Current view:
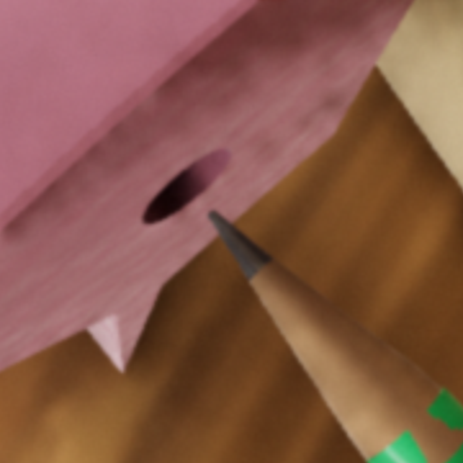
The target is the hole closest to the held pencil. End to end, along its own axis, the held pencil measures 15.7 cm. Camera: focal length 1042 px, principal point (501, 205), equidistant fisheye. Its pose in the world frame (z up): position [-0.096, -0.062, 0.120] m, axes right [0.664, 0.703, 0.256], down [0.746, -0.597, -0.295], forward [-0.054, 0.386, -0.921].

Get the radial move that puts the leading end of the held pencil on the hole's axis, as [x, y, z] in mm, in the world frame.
[0.0, -0.4, 1.8]
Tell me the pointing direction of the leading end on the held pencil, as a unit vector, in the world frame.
[-1.00, -0.05, 0.07]
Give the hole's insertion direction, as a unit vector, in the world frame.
[-1.00, 0.00, 0.00]
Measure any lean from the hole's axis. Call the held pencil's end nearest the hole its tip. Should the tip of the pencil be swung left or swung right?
It should be swung right.
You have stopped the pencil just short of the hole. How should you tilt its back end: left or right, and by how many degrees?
Left, 2.0°
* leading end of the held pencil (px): (209, 211)
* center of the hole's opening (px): (187, 186)
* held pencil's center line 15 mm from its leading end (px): (344, 359)
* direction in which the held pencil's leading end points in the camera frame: [-0.68, -0.73, -0.02]
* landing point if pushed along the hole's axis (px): (192, 190)
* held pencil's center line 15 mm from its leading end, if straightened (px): (339, 364)
